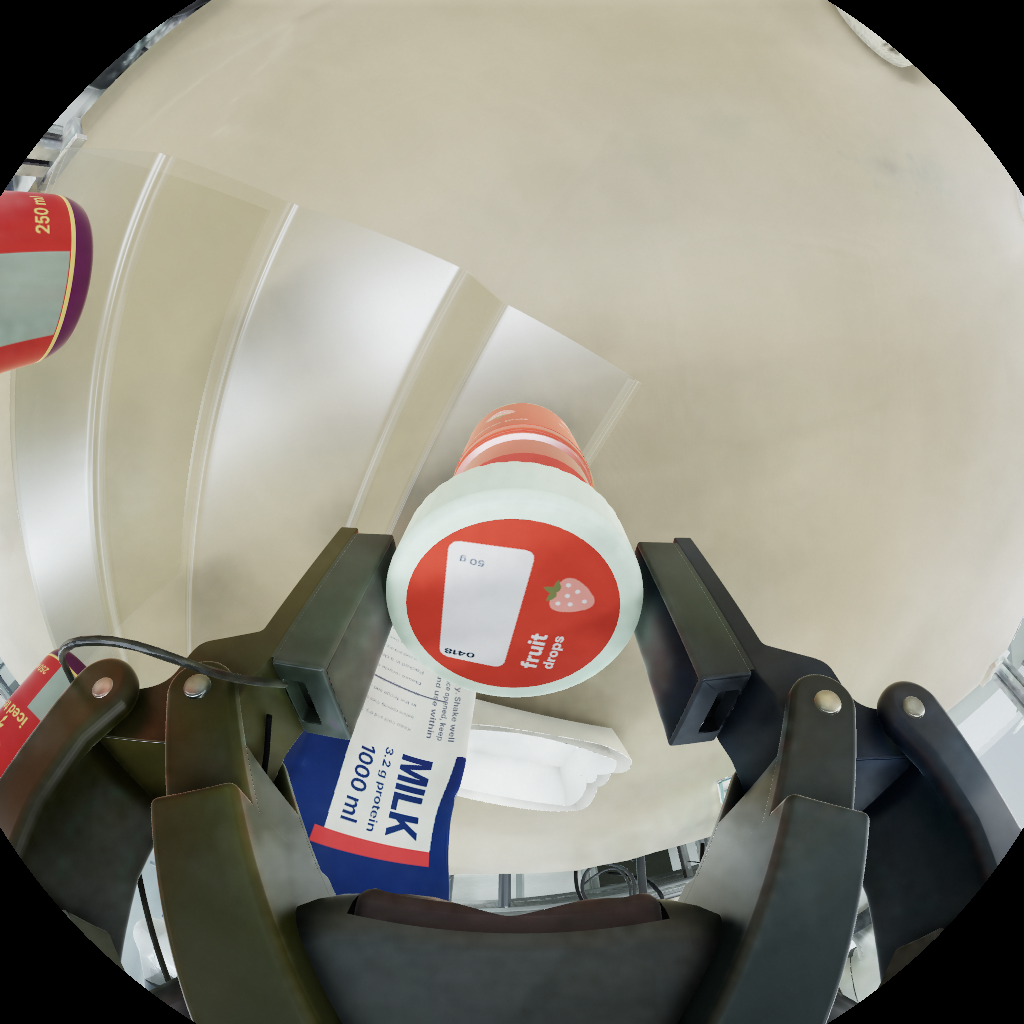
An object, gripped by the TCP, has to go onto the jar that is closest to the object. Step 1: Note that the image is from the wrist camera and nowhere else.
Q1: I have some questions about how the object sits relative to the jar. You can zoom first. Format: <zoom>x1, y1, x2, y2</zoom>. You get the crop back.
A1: <zoom>330, 370, 680, 720</zoom>
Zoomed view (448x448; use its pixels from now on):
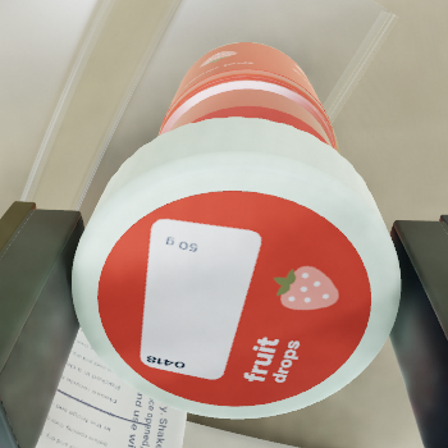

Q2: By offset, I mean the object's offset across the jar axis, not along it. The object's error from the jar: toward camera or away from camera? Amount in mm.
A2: Toward camera, 2.7 mm.

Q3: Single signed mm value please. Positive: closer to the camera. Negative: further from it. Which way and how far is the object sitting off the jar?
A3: 2.7

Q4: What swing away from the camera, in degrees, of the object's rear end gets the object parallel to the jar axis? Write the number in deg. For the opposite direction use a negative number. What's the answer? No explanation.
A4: -0.4

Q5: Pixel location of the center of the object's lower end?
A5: [236, 256]

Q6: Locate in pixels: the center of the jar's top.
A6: [247, 202]

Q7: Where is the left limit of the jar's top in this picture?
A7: [148, 204]

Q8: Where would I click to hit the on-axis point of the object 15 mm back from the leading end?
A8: [235, 305]

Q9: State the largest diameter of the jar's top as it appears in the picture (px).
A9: 197 px

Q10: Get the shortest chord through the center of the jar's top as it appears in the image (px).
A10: 176 px

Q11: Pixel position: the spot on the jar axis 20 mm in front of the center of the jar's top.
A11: [249, 245]

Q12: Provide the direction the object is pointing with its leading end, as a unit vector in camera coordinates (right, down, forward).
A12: [0.02, -0.42, 0.91]

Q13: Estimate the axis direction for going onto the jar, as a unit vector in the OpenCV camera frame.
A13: [0.00, -0.41, 0.91]

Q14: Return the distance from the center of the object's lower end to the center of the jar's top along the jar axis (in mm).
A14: 28.6 mm

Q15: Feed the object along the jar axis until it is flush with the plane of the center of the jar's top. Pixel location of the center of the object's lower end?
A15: [236, 192]
